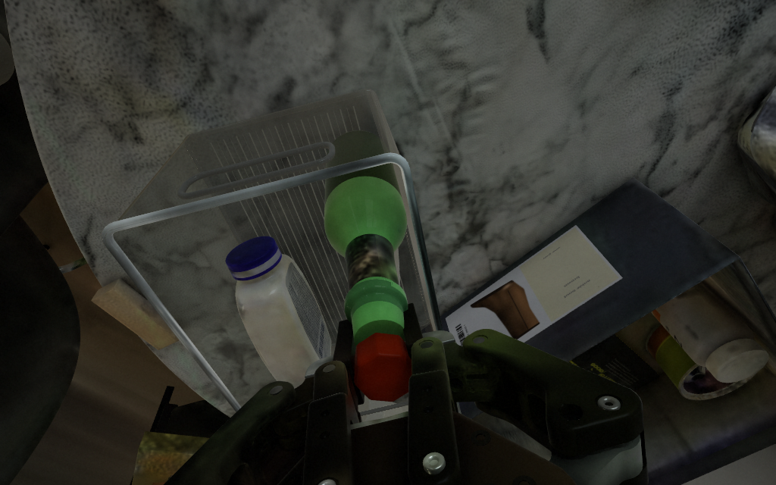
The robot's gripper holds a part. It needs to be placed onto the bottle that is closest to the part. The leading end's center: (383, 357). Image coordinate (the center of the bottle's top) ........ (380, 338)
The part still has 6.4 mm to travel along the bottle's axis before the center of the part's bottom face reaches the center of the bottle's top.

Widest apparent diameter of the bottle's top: 52 px
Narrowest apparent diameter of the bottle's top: 36 px

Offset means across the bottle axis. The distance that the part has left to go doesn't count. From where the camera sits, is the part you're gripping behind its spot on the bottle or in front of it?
Behind

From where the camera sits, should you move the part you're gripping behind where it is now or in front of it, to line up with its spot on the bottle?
In front
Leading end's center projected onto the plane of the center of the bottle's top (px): (381, 345)

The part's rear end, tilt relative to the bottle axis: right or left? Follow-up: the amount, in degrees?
0°

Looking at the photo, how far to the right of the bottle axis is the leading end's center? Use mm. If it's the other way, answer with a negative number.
0.2

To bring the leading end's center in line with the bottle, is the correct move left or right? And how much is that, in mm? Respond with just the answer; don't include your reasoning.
Left, 0.2 mm
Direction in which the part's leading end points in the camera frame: [-0.08, -0.35, 0.93]

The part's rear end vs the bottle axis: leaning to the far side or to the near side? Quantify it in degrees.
Near side, 15°
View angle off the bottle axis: 48°
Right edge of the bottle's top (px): (406, 335)
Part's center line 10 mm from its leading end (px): (384, 373)
